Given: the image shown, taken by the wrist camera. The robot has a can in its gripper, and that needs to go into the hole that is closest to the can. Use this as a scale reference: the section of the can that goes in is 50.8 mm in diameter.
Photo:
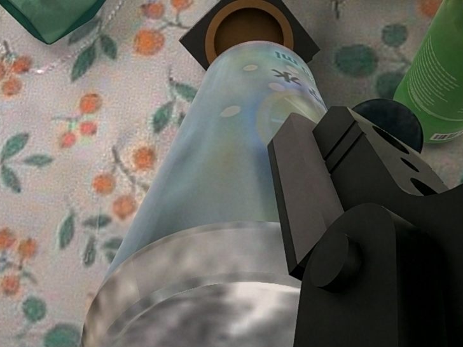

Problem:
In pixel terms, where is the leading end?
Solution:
[257, 100]
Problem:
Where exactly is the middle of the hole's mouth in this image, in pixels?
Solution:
[249, 45]
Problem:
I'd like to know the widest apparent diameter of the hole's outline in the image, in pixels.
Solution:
74
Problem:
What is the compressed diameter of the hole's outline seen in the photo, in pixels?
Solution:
72
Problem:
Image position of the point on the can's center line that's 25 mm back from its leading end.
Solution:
[257, 119]
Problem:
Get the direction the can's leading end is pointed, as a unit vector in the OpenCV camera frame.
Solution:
[0.06, -0.46, 0.89]
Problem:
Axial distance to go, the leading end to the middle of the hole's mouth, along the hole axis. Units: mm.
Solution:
Unclear when looking along the axis: about 127 to 164 mm. A look from the side would settle it.
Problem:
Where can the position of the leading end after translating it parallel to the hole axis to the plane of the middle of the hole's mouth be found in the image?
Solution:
[249, 44]
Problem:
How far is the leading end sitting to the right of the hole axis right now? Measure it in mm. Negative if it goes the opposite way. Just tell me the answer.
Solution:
+0.5
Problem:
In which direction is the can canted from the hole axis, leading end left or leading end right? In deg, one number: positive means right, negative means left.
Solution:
+3
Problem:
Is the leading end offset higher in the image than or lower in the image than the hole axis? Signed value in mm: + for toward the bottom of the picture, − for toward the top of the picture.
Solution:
-0.5
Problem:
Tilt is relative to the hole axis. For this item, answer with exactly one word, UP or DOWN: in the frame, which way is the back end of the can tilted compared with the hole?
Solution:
DOWN
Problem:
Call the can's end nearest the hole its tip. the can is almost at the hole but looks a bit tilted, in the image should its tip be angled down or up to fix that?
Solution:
its tip should be angled down.
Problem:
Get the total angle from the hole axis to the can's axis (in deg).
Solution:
3
